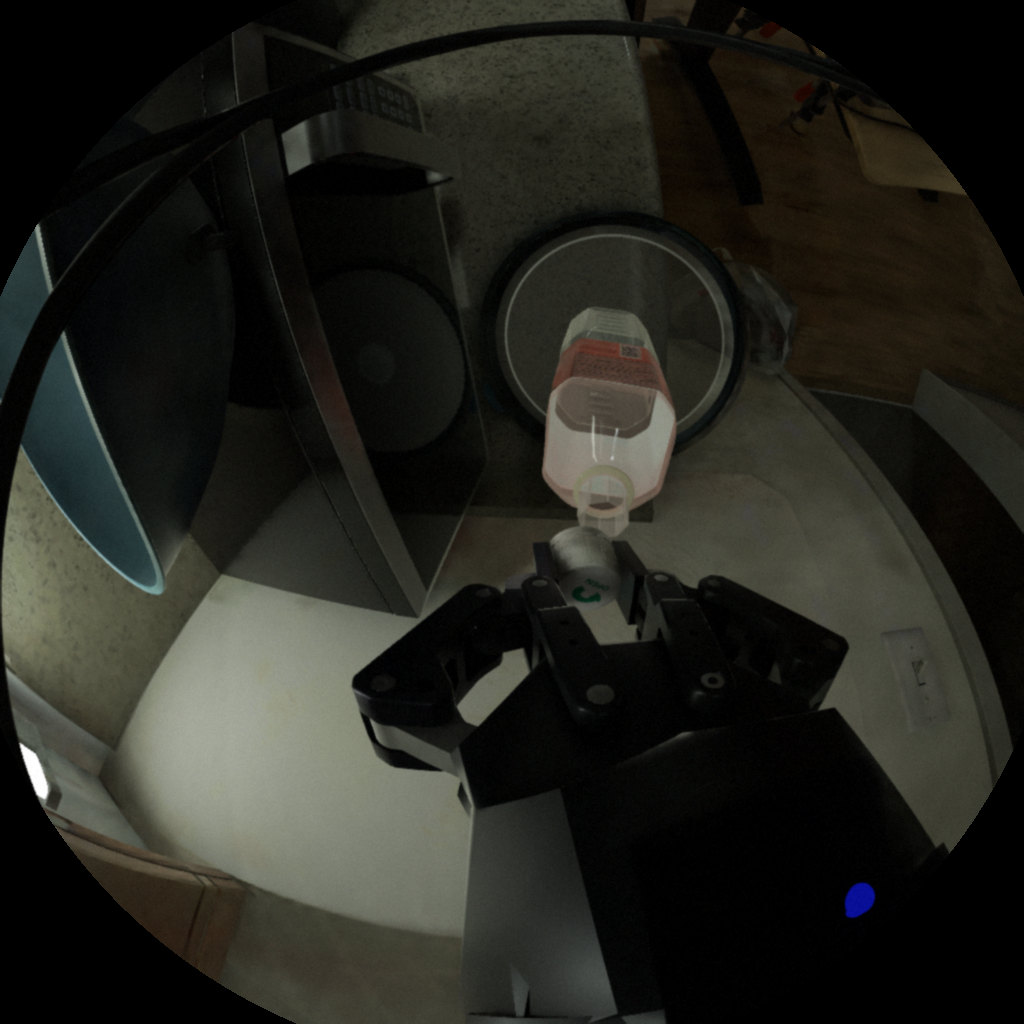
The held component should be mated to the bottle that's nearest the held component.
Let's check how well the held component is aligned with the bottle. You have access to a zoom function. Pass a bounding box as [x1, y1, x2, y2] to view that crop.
[490, 470, 660, 640]
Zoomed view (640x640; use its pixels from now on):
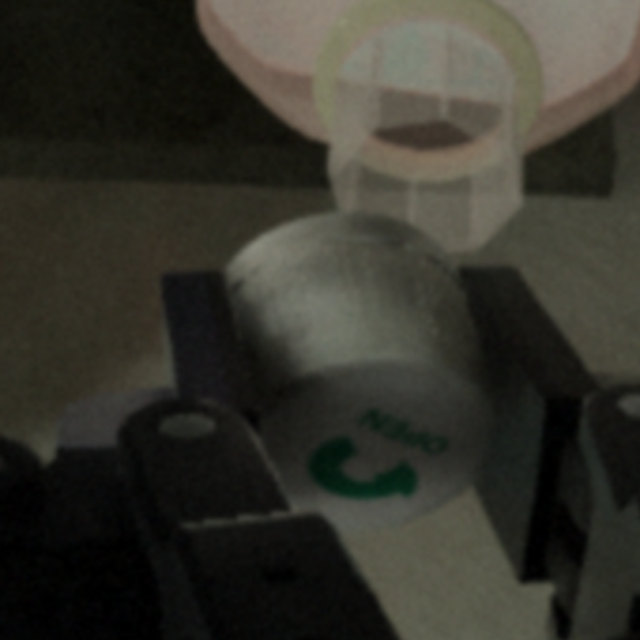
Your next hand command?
Swing the held component's tail end 13 deg to the left and 3 deg away from the viewer, pivoting on its leading end. Shift the held component 10.2 mm to the right and 4.4 mm toward the viewer. Then push it straight on.
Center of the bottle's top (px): (426, 188)
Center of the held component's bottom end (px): (332, 309)
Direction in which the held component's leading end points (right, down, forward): [-0.01, -0.61, 0.79]
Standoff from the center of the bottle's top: 18.2 mm
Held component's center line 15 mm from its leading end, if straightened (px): (319, 405)
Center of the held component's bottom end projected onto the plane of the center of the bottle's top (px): (344, 207)
